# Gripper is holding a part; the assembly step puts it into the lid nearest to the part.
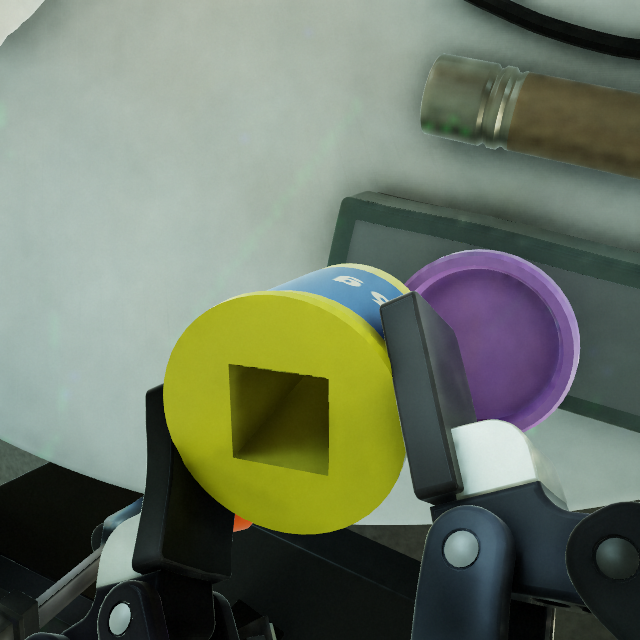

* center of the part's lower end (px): (355, 338)
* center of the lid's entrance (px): (475, 350)
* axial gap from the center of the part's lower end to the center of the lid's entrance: 23 mm
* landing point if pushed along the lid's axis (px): (385, 315)
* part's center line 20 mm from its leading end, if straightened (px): (322, 362)
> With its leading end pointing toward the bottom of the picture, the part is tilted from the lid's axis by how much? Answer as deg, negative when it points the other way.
-5
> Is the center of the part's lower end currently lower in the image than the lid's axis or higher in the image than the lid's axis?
higher
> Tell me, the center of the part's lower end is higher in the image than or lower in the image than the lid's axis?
higher
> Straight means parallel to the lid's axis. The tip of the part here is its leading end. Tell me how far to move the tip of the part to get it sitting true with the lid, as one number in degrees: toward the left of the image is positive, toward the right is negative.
-5°
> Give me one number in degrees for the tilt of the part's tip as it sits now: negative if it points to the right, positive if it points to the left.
+5°
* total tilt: 7°
